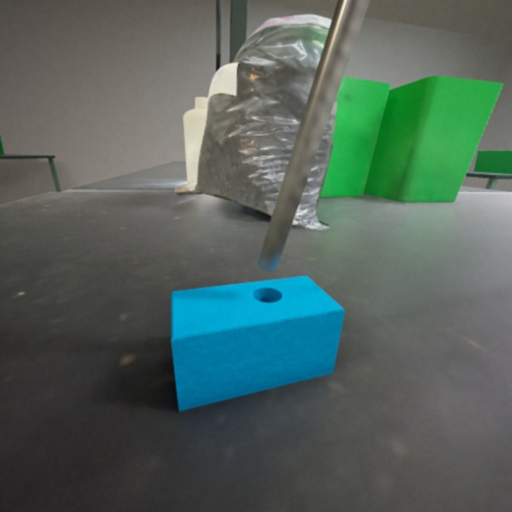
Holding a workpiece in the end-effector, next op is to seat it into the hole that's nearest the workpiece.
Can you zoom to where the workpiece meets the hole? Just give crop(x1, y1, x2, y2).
crop(150, 190, 330, 370)
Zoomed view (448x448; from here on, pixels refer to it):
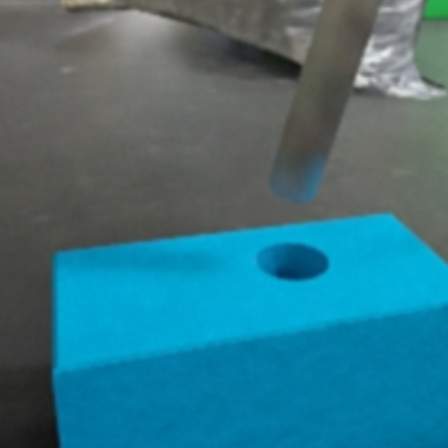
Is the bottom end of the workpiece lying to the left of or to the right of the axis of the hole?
Left
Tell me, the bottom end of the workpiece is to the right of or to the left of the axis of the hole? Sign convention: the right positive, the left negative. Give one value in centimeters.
-0.08
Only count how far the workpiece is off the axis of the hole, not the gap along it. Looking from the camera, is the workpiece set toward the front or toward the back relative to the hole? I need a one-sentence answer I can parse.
It is set toward the front.
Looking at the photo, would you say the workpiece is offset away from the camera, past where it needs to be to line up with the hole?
No
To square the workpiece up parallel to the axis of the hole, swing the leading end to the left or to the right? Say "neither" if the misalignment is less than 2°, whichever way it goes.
Right
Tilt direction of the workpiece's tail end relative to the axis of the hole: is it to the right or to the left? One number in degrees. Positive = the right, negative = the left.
13
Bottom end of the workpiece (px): (290, 191)
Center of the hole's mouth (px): (292, 260)
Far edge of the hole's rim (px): (293, 242)
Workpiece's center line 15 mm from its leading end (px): (323, 88)
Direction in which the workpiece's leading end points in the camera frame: [-0.26, 0.86, 0.43]
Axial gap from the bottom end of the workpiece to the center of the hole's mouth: 1.17 cm
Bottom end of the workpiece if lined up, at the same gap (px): (296, 185)
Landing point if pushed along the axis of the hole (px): (286, 268)
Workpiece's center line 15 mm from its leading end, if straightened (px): (295, 81)
